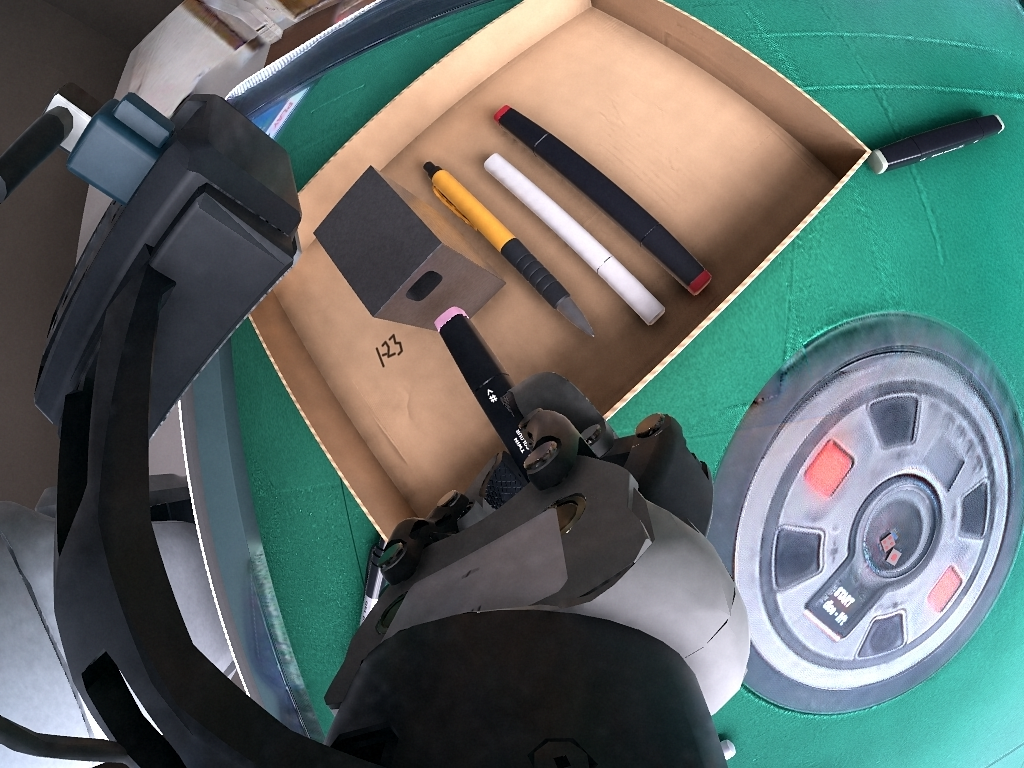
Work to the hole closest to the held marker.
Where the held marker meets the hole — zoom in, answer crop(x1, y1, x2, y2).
crop(330, 210, 530, 410)
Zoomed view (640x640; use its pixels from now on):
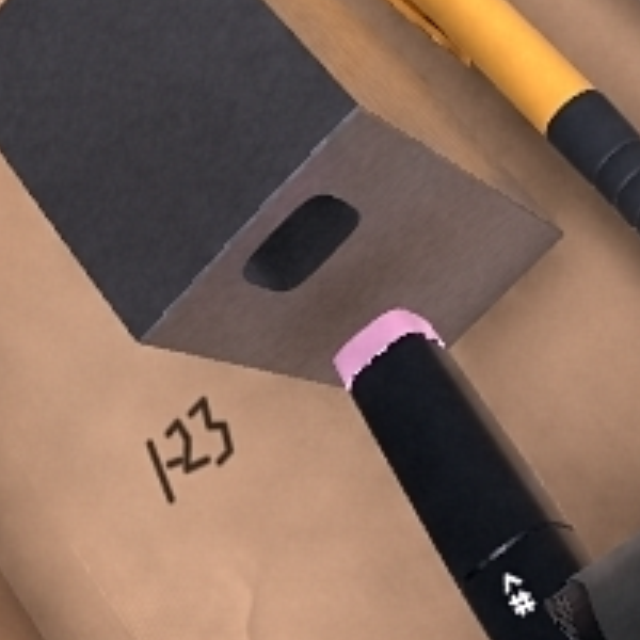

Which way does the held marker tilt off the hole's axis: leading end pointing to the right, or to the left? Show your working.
Leading end at [379, 339]
30 mm back along its center line: [490, 516]
If it were straight, that would be at [516, 504]
The difference has a component of 27.2 px to the left
At about 7.82 px/mm, that's 27.2 / 7.82 = 3.5 mm
Its back end leans asin(3.5 / 30) = 7° that way, so its leading end points to the right
Answer: right

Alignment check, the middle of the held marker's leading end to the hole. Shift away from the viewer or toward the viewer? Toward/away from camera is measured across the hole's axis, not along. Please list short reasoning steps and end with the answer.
Leading end at [379, 339], hole at [302, 244]
Gap along the axis ≈ 11.4 mm
Pushed straight in, it lands at [331, 281]
Its miss has a component of 46.4 px away from the viewer
Scale that way ≈ 3.41 px/mm
Offset = 46.4 / 3.41 = 13.6 mm
Answer: toward

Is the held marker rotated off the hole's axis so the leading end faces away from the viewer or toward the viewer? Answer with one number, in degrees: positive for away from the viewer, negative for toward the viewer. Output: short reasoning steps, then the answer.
If it were straight, the held marker would be seen about 67° from end-on
It's seen about 63° from end-on
Its back end leans 67 - 63 = 4° toward the viewer, so its leading end points away from the viewer
Answer: 4
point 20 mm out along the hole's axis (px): [392, 353]
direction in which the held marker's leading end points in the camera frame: [-0.52, -0.81, 0.27]
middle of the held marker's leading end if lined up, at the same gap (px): [352, 305]
